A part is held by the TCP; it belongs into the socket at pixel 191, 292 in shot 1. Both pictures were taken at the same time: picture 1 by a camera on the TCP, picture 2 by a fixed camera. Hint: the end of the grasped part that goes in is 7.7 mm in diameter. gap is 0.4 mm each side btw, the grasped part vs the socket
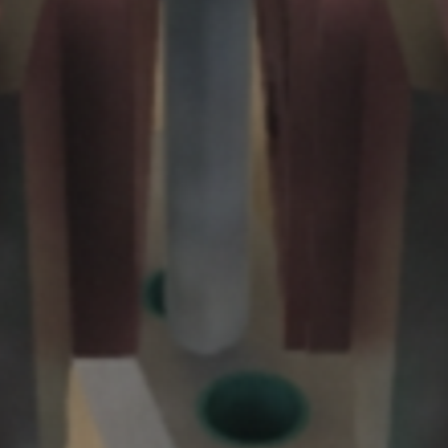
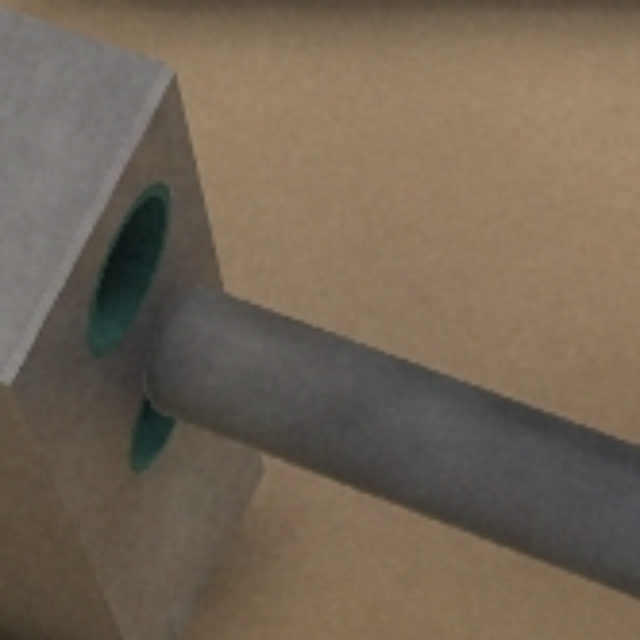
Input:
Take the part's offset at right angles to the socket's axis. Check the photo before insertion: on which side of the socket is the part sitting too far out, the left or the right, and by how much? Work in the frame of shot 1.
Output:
The right, 1.6 mm
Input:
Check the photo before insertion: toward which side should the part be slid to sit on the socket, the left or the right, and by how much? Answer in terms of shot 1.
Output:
The left, 1.6 mm
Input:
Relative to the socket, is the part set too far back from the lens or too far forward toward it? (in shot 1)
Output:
Too far forward toward the lens, 6.7 mm.
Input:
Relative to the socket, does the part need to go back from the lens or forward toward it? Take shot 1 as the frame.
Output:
Back from the lens, 6.7 mm.
